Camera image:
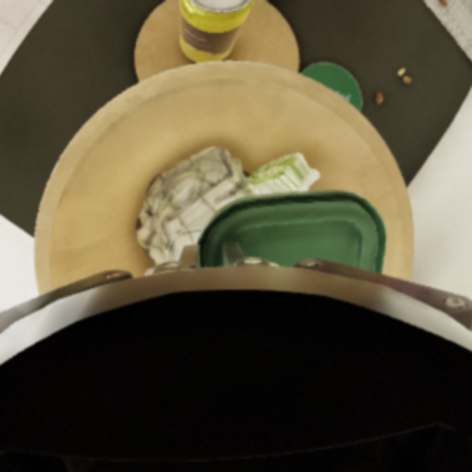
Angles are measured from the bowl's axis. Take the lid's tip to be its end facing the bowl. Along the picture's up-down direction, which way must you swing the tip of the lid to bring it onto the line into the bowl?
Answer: Downward
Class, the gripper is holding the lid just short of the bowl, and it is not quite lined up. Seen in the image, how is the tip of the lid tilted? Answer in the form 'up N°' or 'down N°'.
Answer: up 11°
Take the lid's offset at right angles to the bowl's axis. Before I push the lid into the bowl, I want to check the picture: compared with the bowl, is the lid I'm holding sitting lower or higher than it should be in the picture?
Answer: higher
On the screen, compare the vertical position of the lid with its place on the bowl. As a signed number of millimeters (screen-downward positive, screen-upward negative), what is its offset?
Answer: -20.4 mm
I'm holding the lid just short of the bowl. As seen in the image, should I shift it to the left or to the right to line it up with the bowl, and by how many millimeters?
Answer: To the left, 12.3 mm
